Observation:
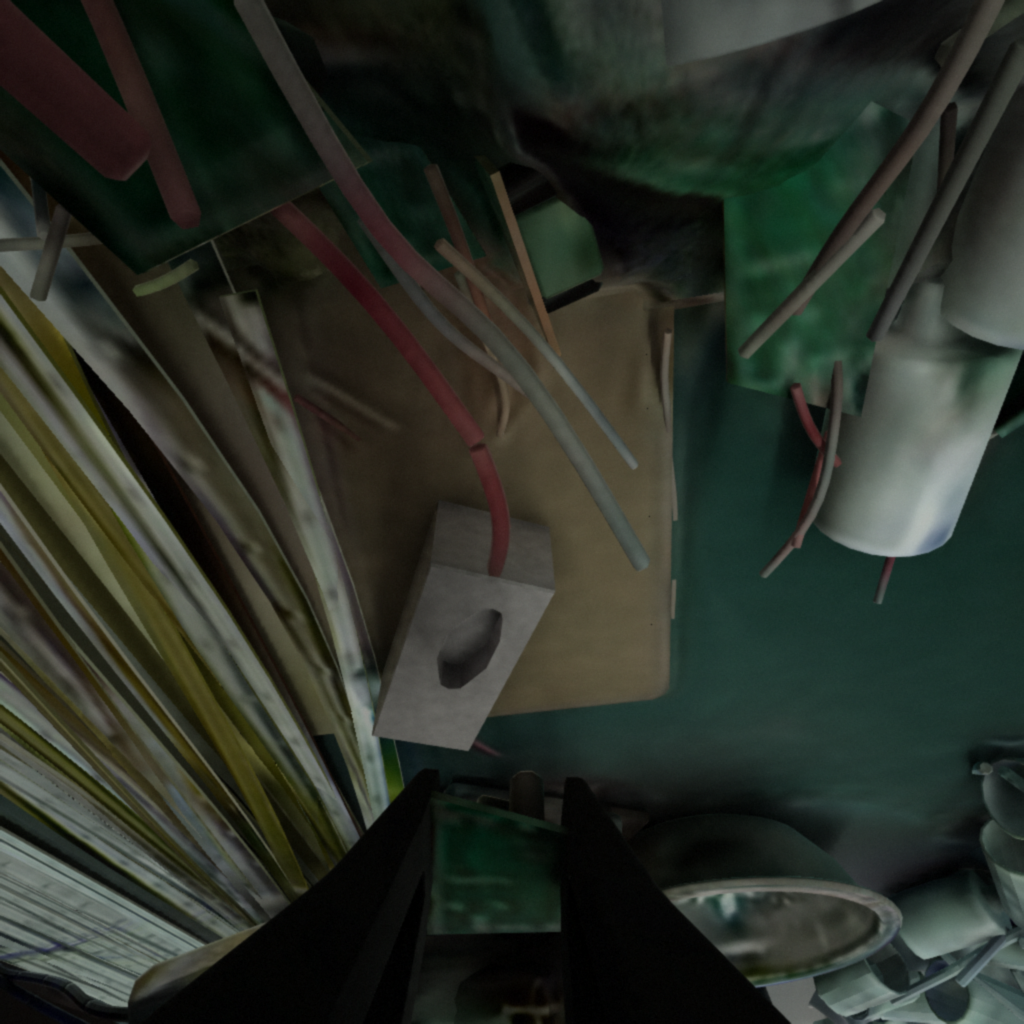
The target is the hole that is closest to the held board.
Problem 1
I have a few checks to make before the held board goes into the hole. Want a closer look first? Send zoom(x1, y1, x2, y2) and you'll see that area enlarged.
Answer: zoom(180, 470, 730, 1020)
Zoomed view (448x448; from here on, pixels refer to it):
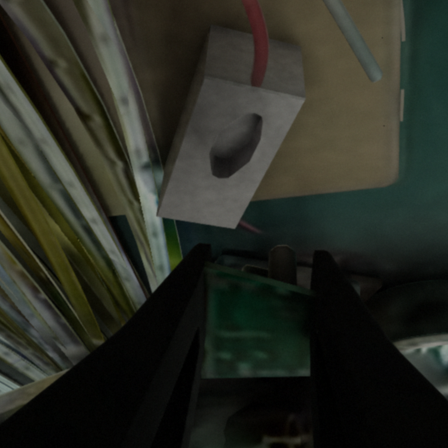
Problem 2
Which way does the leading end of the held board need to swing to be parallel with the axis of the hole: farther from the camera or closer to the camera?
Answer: Closer
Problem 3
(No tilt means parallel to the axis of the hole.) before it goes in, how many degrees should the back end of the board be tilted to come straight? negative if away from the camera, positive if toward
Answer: -8.4°
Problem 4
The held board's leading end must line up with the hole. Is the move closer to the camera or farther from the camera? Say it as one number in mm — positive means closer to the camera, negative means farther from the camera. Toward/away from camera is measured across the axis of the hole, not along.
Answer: -3
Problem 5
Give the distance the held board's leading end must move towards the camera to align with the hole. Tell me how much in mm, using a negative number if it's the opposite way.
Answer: -3
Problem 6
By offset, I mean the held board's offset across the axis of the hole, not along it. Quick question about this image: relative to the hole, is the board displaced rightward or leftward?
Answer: It's displaced rightward.
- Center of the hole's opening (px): (234, 147)
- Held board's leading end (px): (259, 282)
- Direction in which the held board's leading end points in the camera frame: [-0.03, -0.51, 0.86]
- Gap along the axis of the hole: 38 mm
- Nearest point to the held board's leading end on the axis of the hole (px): (226, 287)
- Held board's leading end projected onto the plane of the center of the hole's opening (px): (260, 142)
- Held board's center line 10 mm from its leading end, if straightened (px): (259, 332)
